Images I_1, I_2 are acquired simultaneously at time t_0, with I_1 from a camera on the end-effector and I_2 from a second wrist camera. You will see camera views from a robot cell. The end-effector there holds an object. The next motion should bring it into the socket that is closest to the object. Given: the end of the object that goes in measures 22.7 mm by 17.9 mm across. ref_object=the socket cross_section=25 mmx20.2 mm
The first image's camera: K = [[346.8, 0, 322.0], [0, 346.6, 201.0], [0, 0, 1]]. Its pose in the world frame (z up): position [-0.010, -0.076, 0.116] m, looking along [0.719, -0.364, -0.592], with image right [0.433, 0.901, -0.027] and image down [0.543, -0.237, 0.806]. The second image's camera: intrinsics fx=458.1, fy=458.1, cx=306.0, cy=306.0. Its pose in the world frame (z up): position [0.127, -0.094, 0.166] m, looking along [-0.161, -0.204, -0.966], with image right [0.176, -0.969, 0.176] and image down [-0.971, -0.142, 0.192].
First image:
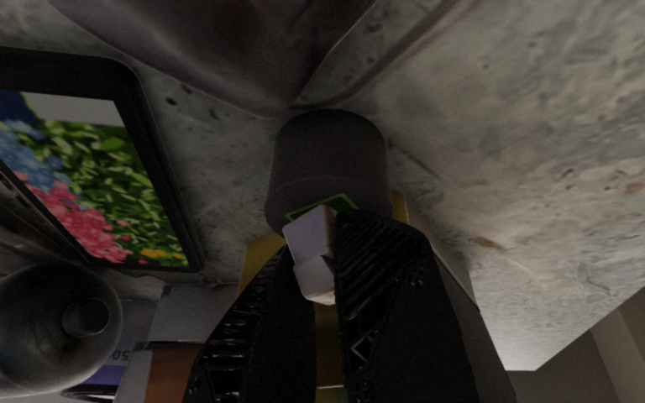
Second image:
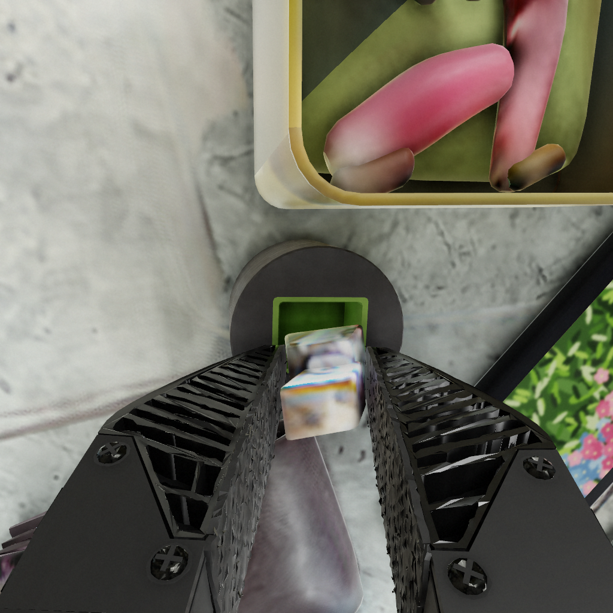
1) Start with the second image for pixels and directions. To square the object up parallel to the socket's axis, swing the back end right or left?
right
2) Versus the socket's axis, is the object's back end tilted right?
no
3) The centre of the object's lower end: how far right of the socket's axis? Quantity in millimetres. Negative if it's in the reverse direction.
0.9
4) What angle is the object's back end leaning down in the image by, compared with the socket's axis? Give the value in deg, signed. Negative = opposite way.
-5
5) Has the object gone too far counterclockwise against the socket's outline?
Yes
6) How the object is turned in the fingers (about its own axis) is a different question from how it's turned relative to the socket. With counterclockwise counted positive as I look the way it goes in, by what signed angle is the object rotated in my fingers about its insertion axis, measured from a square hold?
7°
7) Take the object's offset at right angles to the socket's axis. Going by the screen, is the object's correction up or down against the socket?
The correction is up on the screen.
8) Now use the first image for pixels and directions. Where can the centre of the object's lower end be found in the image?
[317, 222]
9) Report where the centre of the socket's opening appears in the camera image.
[327, 218]
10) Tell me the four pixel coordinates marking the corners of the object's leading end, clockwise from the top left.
[281, 226], [323, 201], [353, 218], [312, 240]
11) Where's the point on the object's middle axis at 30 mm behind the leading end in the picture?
[324, 296]
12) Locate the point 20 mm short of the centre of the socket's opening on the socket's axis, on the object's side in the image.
[327, 262]
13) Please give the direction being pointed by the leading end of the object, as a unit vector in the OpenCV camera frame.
[-0.09, -0.81, 0.58]
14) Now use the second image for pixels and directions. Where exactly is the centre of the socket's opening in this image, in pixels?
[320, 335]
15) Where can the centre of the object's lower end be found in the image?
[326, 358]
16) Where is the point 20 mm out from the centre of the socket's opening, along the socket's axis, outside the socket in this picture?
[336, 355]
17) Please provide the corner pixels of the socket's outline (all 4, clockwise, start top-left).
[278, 301], [362, 301], [358, 366], [277, 368]
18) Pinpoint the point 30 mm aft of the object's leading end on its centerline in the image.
[344, 389]
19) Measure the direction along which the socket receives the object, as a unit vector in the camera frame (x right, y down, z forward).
[-0.18, -0.19, 0.97]
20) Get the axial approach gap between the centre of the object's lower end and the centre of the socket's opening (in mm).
4.8 mm
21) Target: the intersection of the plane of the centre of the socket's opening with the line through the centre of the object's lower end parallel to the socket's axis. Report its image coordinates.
[322, 353]
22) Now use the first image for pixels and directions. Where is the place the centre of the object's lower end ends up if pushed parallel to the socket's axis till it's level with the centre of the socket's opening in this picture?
[317, 212]
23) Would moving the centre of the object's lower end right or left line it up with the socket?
right
